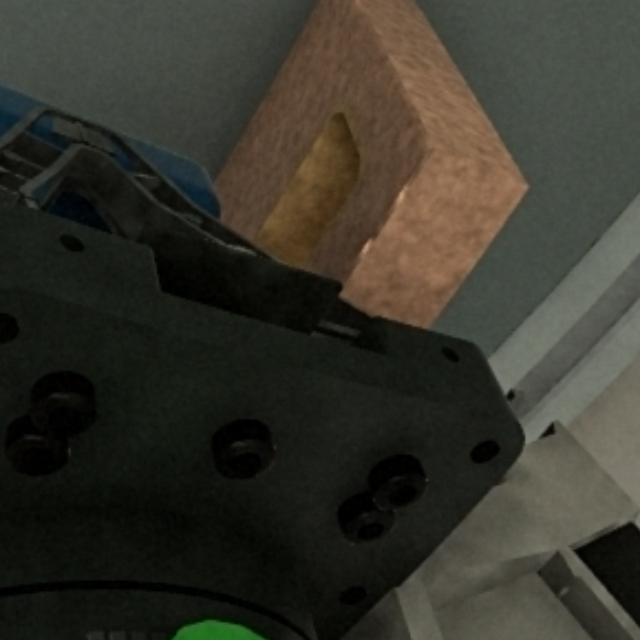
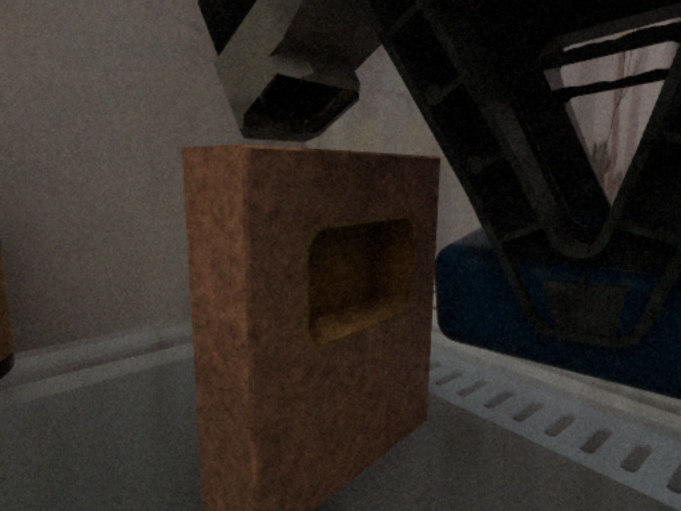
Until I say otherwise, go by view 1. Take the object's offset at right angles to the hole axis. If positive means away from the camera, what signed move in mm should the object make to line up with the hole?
-8.4 mm
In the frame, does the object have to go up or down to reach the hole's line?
It has to go up in the frame.
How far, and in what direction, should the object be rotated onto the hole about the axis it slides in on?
9.3 degrees clockwise
